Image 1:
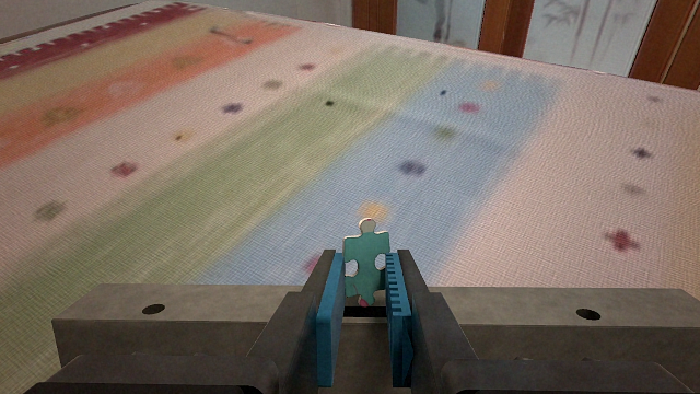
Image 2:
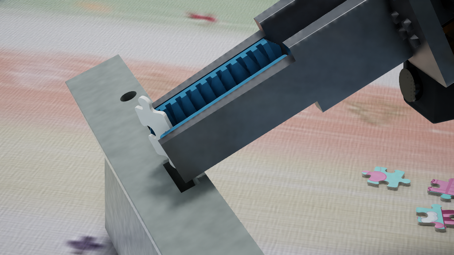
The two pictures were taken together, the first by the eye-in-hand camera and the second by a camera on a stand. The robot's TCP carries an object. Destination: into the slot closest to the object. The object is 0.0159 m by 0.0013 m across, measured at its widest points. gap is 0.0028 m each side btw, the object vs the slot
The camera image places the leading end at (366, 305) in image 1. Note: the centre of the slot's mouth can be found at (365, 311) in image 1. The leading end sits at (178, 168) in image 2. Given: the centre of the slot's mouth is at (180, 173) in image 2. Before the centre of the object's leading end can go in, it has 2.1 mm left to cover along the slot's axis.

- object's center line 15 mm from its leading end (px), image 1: (366, 262)
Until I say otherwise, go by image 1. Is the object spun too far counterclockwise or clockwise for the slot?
Counterclockwise
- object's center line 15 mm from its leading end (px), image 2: (160, 132)
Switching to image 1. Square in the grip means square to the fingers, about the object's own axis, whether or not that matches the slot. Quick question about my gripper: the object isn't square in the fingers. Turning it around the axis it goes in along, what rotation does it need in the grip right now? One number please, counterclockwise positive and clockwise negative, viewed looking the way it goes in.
-25°
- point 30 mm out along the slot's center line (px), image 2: (145, 100)
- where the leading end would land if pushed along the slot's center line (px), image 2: (180, 172)
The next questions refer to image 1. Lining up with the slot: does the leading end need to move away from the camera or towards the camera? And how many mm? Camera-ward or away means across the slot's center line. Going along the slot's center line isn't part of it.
0.1 mm away
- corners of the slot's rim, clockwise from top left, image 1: (332, 305), (398, 306), (399, 317), (330, 316)
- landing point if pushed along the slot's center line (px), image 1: (366, 311)
